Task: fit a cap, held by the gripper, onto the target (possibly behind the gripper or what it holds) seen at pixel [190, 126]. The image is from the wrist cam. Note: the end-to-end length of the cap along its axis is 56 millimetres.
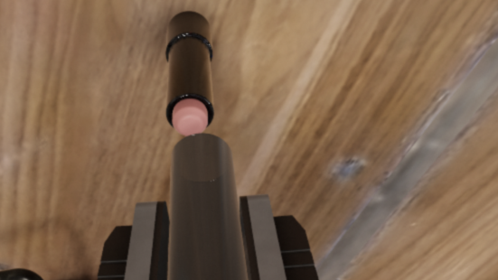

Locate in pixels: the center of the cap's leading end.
(201, 158)
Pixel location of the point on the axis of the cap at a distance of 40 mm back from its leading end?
(206, 259)
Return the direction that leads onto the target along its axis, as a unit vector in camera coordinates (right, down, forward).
[-0.02, -0.65, 0.76]
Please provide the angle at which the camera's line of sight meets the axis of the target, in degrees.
36.3°
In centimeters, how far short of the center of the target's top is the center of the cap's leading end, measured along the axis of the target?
1.35 cm
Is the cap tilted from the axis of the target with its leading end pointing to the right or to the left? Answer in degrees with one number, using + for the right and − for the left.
-0.3
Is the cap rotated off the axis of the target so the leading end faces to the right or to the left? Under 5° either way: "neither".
neither
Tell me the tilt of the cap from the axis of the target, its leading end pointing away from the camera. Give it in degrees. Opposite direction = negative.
3.5
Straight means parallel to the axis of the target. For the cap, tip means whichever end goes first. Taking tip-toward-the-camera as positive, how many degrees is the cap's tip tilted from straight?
-3.5 degrees
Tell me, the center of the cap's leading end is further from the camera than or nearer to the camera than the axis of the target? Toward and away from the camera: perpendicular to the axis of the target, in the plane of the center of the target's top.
Further
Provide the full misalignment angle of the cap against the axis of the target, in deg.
3.5°
